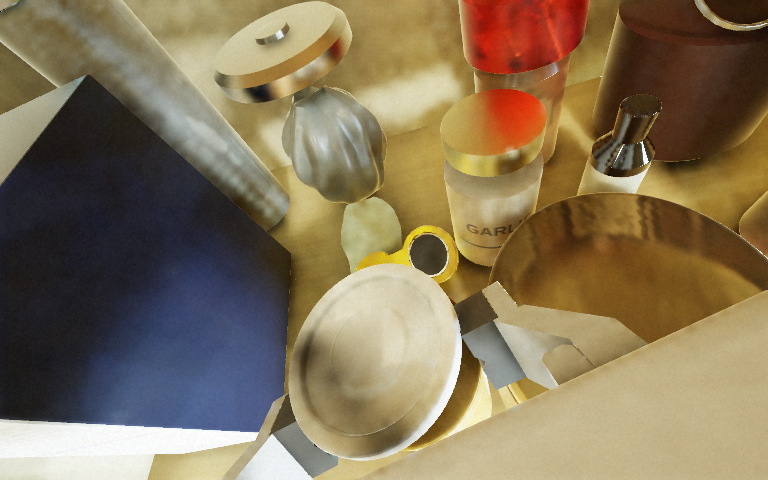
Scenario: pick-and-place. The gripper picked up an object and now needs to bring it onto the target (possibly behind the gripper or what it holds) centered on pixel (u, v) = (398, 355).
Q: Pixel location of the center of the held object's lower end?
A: (372, 349)

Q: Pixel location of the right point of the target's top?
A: (481, 349)

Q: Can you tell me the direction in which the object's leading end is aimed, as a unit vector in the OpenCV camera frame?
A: [0.47, 0.58, 0.67]

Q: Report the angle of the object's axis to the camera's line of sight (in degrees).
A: 37°

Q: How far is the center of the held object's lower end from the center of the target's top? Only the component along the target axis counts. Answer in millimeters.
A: 13.8 mm

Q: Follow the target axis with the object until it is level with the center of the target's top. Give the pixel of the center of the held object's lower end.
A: (387, 361)

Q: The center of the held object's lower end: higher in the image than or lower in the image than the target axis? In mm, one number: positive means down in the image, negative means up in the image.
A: 1.4

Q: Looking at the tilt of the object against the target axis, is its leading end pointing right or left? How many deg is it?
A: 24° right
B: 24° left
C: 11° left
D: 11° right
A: D

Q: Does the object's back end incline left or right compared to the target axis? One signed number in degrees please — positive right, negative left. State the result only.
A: -11

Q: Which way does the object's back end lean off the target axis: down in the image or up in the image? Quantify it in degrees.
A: Up, 7°
